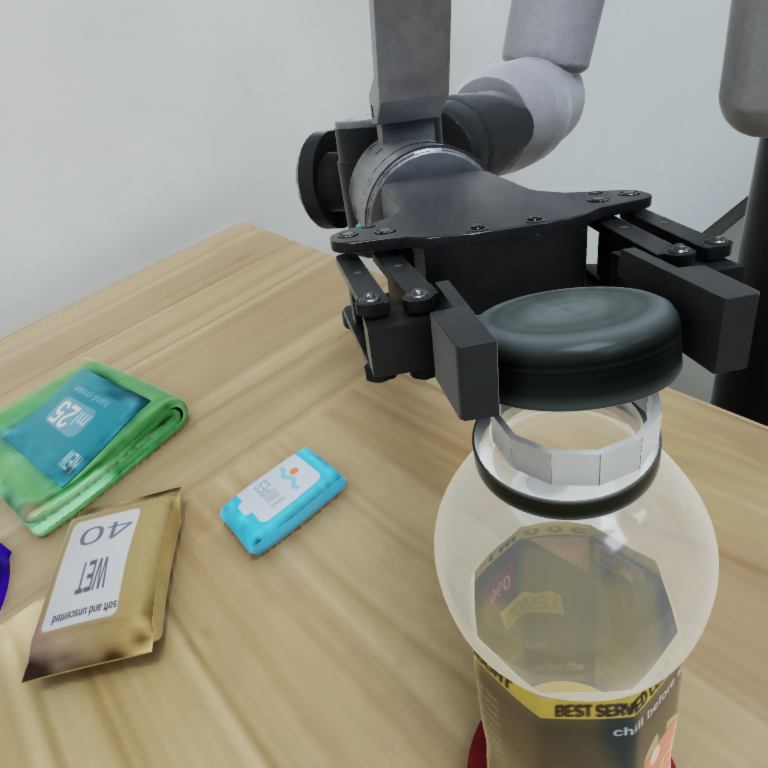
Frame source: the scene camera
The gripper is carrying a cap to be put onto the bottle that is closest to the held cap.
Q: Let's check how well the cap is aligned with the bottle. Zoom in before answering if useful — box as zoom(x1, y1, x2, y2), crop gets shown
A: zoom(400, 210, 720, 530)
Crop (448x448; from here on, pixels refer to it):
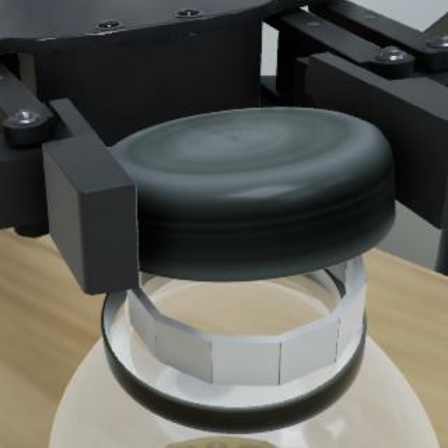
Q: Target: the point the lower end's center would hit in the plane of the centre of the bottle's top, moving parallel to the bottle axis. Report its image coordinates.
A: (239, 264)
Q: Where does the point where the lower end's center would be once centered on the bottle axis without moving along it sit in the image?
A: (240, 221)
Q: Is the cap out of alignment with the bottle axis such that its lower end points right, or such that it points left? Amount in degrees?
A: Right, 4°
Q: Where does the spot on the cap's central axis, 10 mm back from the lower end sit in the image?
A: (234, 159)
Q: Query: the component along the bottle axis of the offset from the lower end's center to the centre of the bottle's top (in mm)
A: 8.0 mm
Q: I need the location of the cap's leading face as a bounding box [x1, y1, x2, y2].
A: [99, 177, 395, 284]
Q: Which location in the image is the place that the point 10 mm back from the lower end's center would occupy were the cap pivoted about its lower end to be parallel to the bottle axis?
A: (239, 167)
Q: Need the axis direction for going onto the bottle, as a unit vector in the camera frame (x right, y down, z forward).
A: [0.19, 0.77, 0.61]
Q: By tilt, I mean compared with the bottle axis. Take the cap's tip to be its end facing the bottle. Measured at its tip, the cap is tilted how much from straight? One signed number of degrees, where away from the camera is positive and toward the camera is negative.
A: -17°
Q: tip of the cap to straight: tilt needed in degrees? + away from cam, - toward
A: +17°
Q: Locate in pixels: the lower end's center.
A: (239, 223)
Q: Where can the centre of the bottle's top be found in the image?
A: (240, 262)
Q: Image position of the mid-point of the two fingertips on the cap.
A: (286, 203)
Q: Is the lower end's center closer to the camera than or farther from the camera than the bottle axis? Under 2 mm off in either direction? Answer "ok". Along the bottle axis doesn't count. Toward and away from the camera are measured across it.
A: ok
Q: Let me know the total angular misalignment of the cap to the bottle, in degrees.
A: 17°
